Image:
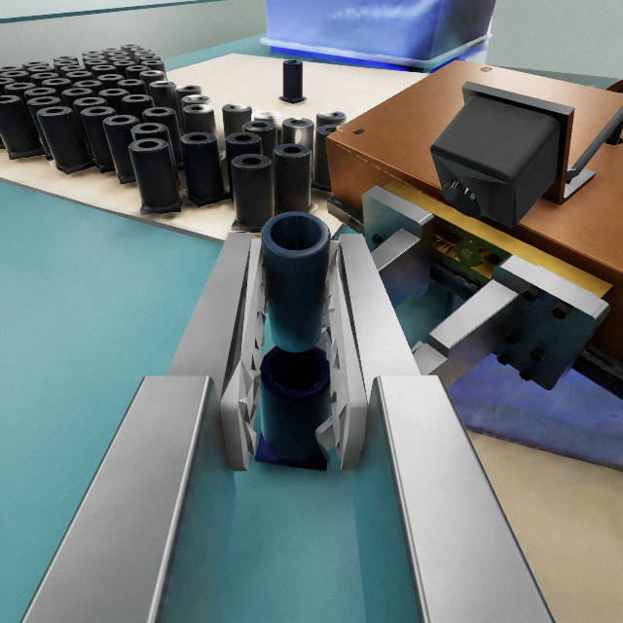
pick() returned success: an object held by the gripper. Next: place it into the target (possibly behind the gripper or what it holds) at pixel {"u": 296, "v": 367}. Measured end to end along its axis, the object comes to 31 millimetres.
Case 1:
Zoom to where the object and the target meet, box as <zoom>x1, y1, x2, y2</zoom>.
<zoom>210, 170, 520, 480</zoom>
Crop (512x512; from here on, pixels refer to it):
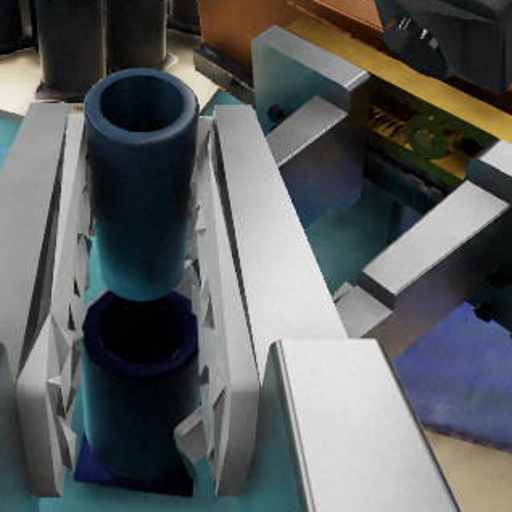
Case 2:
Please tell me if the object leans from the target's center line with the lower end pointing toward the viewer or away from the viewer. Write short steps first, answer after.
If it were straight, the object would be seen about 45° from end-on
It's seen about 34° from end-on
Its top leans 45 - 34 = 11° toward the viewer, so its lower end points away from the viewer
Answer: away
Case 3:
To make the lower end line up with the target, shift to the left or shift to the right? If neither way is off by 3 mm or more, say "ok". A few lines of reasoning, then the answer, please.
Lower end at (141, 266), target at (143, 325)
Gap along the axis ≈ 8.5 mm
Pushed straight in, it lands at (141, 304)
Its miss has a component of 2.1 px to the left
Scale that way ≈ 6.57 px/mm
Offset = 2.1 / 6.57 = 0.3 mm
Answer: ok
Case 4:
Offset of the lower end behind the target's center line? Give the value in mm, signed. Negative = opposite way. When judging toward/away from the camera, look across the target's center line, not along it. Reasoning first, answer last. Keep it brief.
Lower end at (141, 266), target at (143, 325)
Gap along the axis ≈ 8.5 mm
Pushed straight in, it lands at (141, 304)
Its miss has a component of 20.5 px away from the viewer
Scale that way ≈ 5.02 px/mm
Offset = 20.5 / 5.02 = 4.1 mm
Answer: 4.1
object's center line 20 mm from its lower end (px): (141, 172)
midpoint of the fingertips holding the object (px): (141, 166)
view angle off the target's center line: 40°
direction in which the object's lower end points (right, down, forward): [-0.03, 0.61, 0.79]
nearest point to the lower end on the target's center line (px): (143, 286)
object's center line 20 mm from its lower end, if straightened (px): (143, 152)
